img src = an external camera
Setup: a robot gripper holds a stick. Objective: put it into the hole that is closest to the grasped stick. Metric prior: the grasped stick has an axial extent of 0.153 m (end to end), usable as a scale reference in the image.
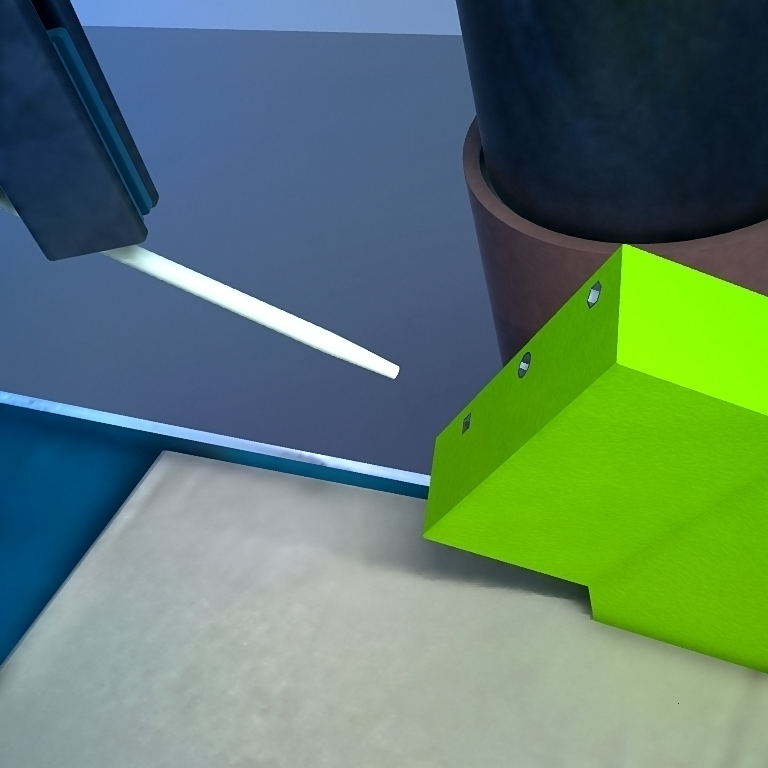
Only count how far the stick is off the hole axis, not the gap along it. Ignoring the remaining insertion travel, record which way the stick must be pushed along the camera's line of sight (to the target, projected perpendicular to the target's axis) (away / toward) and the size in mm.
Toward, 3 mm
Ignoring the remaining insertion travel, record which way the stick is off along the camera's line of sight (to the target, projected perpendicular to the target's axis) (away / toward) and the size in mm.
Away, 3 mm
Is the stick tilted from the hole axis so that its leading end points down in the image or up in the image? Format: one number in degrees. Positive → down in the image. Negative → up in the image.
6
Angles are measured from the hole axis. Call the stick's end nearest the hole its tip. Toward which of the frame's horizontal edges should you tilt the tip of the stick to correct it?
Toward the top edge
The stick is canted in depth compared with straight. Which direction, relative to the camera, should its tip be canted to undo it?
Toward the camera
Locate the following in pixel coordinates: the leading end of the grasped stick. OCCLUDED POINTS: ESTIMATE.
[397, 373]
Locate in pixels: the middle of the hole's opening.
[524, 365]
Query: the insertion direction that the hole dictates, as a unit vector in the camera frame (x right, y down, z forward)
[0.92, 0.30, 0.24]
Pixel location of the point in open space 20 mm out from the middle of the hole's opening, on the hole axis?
[446, 338]
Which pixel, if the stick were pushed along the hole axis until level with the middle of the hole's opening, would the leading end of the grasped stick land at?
[505, 408]
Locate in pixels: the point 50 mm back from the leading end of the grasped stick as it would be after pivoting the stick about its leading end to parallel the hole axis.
[189, 305]
